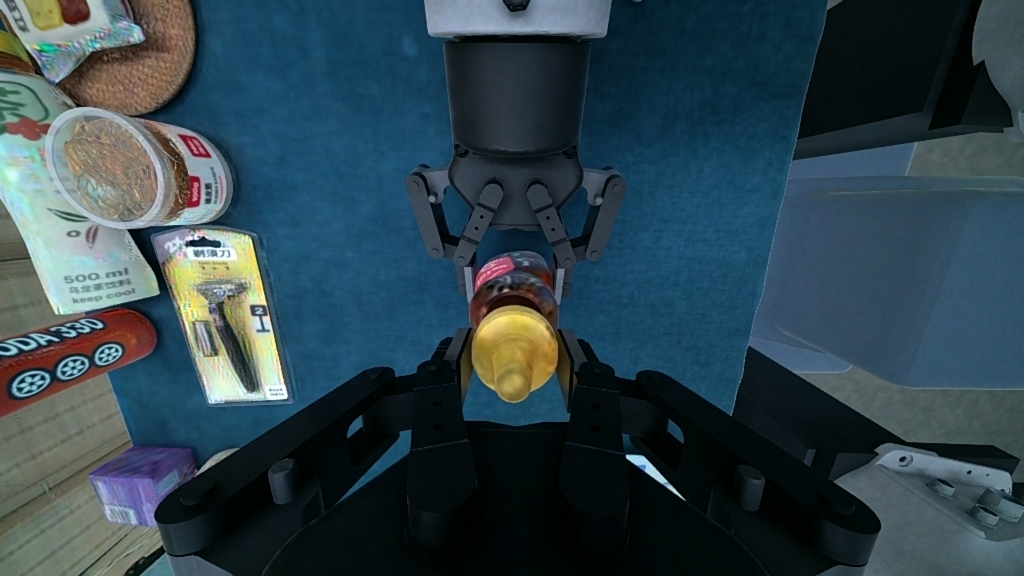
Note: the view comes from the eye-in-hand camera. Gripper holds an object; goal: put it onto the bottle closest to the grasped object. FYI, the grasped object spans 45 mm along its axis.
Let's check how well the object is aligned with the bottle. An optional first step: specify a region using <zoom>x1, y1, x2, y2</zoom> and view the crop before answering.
<zoom>440, 280, 610, 450</zoom>
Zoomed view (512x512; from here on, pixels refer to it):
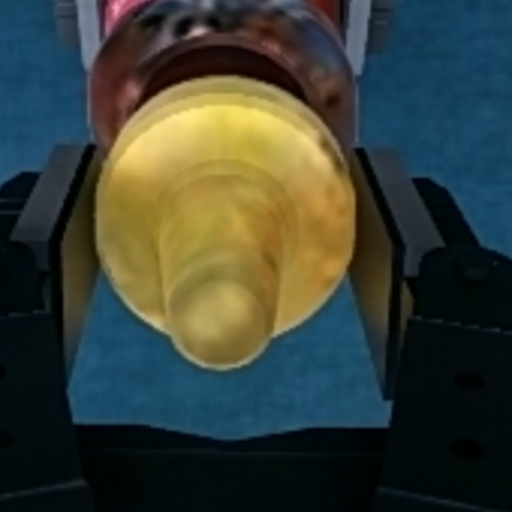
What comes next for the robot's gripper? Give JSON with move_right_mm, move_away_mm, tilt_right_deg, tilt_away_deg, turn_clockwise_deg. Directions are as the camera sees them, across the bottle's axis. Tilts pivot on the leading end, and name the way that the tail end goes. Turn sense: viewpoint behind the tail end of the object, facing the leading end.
{"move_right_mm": -0.6, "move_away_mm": -0.1, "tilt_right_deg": 0, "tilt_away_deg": 7, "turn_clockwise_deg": 0}
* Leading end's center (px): (225, 195)
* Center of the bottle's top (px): (222, 150)
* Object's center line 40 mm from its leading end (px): (223, 292)
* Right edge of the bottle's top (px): (319, 150)
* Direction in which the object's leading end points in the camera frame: [0.01, -0.13, 0.99]
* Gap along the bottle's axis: 19.2 mm
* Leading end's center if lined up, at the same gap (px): (221, 194)
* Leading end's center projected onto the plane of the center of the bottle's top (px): (225, 151)
